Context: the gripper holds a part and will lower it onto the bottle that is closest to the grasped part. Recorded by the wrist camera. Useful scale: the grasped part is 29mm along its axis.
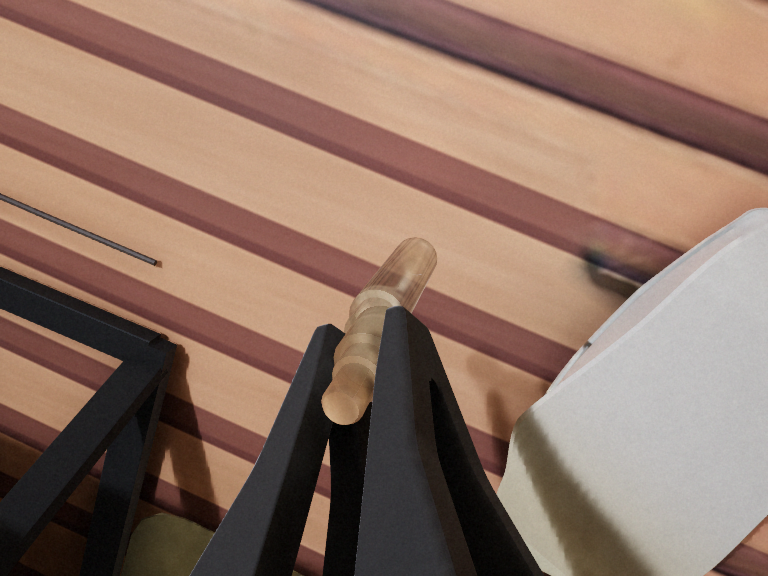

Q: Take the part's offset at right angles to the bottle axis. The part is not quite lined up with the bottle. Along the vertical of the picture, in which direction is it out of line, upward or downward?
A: Upward
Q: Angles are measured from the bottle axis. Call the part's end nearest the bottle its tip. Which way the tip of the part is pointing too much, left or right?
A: It points too much to the right.
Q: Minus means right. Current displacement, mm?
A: -4.9 mm
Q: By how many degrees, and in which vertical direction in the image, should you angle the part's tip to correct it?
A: 6° down
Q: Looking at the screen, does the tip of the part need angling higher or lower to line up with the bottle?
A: Lower
